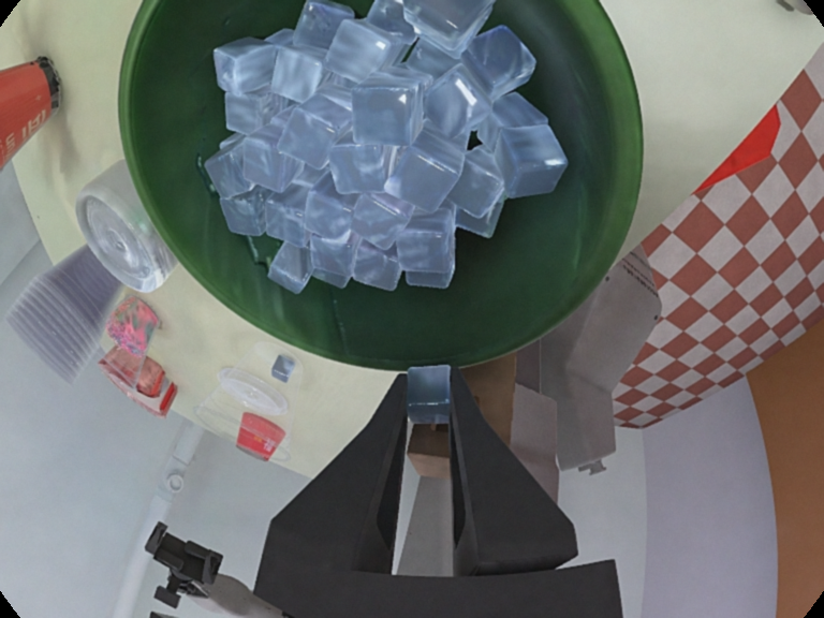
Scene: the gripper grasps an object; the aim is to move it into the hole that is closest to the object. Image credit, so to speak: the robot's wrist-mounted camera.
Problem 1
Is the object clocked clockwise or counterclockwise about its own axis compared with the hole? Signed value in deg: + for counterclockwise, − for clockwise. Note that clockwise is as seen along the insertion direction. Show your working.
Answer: Across its leading end, its midline runs from (412, 406) to (456, 404)
Matched to the hole, that would run from (412, 403) to (456, 407)
So it's rolled about 9° counterclockwise
So: 9
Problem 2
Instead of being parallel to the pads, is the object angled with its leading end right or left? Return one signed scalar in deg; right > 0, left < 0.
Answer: 8
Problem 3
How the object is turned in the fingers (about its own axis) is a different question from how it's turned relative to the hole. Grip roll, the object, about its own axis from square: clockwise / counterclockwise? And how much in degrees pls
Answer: Clockwise, 1°
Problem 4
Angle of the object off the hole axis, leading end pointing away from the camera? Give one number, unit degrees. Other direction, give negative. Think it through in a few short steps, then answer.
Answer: If it were straight, the object would be seen about 29° from end-on
It's seen about 27° from end-on
Its back end leans 29 - 27 = 2° towards the camera, so its leading end points away from the camera
So: 2
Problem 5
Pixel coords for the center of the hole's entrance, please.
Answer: (456, 413)
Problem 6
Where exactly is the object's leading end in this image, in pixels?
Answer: (434, 405)
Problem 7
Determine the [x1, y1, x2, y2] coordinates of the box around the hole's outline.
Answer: [429, 392, 481, 435]
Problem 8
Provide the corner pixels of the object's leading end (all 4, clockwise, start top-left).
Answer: (413, 387), (456, 385), (456, 424), (410, 425)
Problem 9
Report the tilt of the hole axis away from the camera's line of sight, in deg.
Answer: 27°
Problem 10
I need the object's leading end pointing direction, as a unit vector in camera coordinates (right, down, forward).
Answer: [0.20, 0.67, 0.72]
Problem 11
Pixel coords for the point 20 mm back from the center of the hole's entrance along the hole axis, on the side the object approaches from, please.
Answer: (452, 390)
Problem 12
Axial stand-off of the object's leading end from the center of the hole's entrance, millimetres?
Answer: 9.1 mm
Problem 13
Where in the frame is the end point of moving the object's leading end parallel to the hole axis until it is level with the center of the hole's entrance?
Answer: (436, 414)
